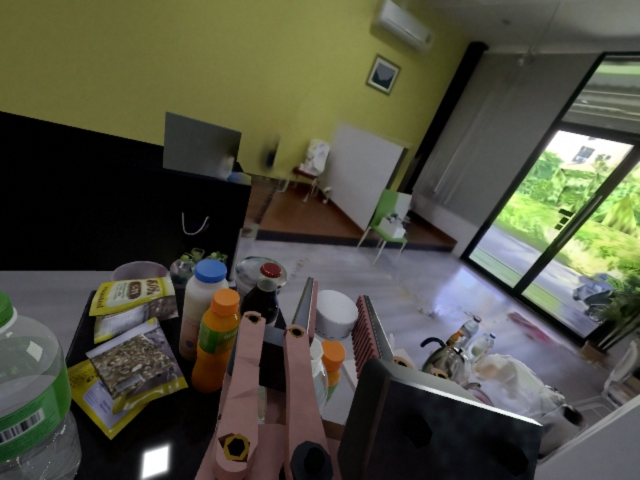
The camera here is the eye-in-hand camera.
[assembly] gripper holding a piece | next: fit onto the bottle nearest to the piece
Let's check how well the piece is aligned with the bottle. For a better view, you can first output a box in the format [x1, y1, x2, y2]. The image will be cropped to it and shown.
[250, 280, 370, 400]
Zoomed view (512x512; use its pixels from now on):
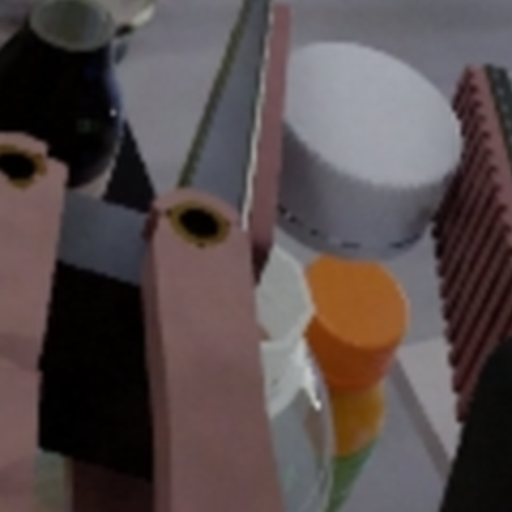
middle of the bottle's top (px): (245, 287)
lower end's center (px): (336, 179)
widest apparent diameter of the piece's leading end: 203 px
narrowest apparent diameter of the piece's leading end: 136 px
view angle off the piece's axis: 49°
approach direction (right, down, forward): [-0.32, 0.84, 0.44]
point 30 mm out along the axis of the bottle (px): (302, 163)
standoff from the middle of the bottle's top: 35 mm
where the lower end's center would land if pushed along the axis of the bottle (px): (265, 327)
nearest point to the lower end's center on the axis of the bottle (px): (312, 141)
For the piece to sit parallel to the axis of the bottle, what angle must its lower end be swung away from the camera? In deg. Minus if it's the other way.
0
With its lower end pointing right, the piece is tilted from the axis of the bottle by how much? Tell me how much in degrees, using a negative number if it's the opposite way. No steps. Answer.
1
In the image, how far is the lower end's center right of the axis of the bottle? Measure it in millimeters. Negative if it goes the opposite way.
6
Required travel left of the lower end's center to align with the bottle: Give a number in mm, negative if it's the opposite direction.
6
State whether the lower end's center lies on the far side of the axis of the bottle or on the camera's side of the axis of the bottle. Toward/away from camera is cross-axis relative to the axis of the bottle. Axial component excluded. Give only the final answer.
camera's side
